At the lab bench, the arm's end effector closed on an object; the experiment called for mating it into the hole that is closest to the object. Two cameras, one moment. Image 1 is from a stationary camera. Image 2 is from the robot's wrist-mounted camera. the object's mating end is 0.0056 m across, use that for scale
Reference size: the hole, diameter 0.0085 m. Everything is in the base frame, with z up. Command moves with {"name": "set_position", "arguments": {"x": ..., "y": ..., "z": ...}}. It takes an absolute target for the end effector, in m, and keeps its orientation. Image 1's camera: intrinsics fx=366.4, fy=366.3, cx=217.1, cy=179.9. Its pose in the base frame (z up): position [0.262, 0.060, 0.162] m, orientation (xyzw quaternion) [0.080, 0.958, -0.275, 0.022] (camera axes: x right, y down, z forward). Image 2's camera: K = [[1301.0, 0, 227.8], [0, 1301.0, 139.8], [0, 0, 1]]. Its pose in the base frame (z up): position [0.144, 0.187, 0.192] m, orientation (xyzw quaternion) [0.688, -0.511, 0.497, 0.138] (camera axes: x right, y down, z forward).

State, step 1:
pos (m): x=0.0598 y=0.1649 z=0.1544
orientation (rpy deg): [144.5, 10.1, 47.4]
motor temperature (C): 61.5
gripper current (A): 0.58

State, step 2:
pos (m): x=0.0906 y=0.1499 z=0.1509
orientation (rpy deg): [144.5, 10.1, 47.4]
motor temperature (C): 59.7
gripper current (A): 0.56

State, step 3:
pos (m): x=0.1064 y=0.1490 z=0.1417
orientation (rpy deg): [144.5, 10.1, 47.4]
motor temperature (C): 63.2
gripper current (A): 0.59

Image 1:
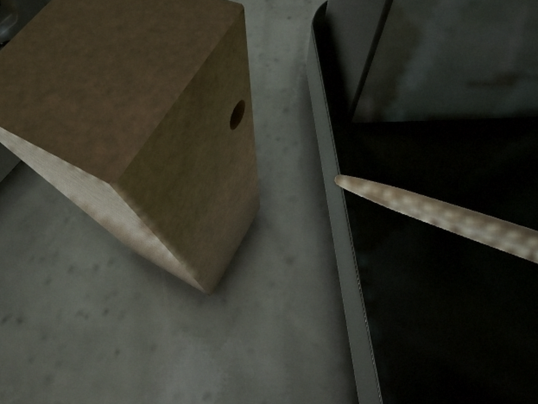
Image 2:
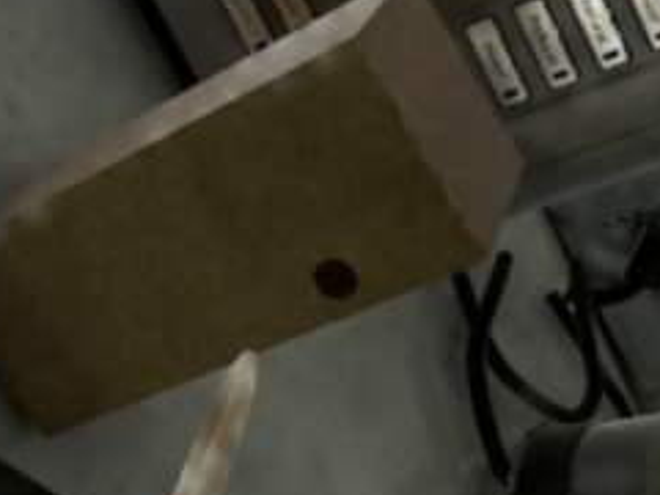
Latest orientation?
[144.5, 10.1, 47.4]

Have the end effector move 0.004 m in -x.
{"name": "set_position", "arguments": {"x": 0.1024, "y": 0.1490, "z": 0.1417}}

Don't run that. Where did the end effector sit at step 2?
x=0.0906 y=0.1499 z=0.1509

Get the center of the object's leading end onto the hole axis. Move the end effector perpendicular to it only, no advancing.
{"name": "set_position", "arguments": {"x": 0.1044, "y": 0.1465, "z": 0.1475}}
